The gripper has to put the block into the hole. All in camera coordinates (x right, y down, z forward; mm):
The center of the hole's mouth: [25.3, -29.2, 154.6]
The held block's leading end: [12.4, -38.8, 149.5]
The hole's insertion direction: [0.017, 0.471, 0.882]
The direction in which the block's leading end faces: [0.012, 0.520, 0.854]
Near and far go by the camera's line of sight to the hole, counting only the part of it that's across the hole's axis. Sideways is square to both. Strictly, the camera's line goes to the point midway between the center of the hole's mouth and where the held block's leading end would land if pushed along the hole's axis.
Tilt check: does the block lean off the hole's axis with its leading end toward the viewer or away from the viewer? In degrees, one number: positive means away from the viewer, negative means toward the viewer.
-3
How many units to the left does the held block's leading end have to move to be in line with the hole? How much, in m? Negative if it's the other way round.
-0.0136
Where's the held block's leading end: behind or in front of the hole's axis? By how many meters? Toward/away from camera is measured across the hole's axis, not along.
0.0039 m behind
